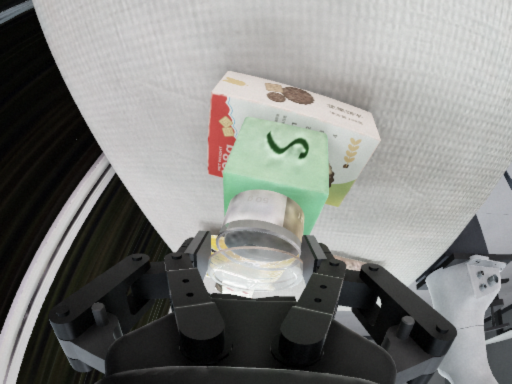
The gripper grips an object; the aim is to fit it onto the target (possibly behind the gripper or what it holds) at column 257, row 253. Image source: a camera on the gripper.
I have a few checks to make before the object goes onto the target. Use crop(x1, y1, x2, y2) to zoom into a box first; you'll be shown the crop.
crop(190, 170, 340, 320)
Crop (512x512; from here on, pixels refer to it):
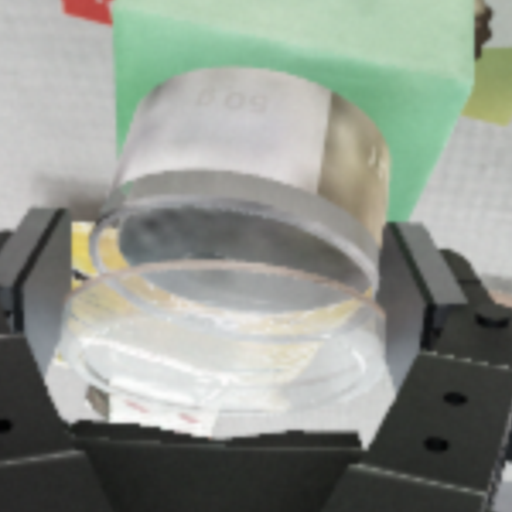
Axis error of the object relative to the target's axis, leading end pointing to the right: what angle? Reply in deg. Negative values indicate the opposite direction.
-8
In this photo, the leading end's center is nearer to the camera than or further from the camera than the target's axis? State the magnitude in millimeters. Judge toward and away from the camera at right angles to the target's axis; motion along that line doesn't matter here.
0 mm
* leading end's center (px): [224, 333]
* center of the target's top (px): [231, 284]
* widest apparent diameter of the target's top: 300 px
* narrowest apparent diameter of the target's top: 134 px
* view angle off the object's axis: 68 degrees
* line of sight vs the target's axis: 64 degrees
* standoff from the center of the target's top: 11 mm
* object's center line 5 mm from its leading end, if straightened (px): [219, 356]
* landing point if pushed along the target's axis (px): [234, 284]
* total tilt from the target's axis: 8 degrees
